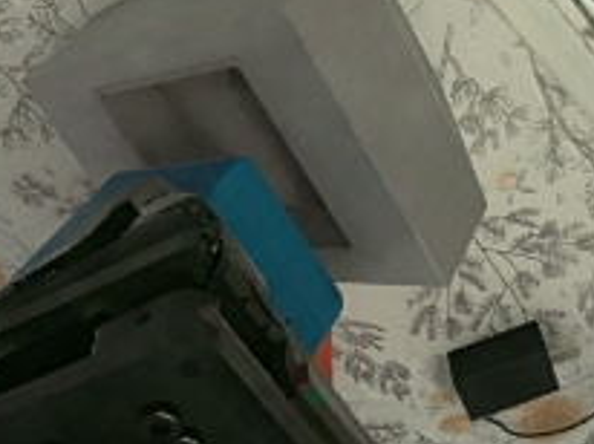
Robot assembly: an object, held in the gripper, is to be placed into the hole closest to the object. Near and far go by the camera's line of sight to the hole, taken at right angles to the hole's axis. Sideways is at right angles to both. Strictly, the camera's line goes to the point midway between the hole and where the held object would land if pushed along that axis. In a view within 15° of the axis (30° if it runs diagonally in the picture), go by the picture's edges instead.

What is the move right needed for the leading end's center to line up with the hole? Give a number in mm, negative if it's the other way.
-14.1
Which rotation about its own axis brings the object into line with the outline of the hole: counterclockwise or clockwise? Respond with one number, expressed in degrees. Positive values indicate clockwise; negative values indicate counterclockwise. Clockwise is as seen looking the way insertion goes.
1
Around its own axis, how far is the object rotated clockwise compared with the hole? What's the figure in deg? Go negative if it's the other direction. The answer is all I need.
-1
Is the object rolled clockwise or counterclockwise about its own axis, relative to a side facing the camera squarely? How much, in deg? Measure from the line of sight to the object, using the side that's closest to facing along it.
31° clockwise
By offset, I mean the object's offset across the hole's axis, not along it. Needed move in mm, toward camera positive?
14.3 mm
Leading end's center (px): (231, 232)
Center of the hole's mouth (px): (220, 170)
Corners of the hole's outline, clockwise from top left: (100, 95), (237, 65), (354, 249), (207, 244)
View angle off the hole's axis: 59°
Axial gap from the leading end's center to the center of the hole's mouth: 6.1 mm
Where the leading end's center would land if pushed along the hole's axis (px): (242, 218)
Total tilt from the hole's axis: 1°
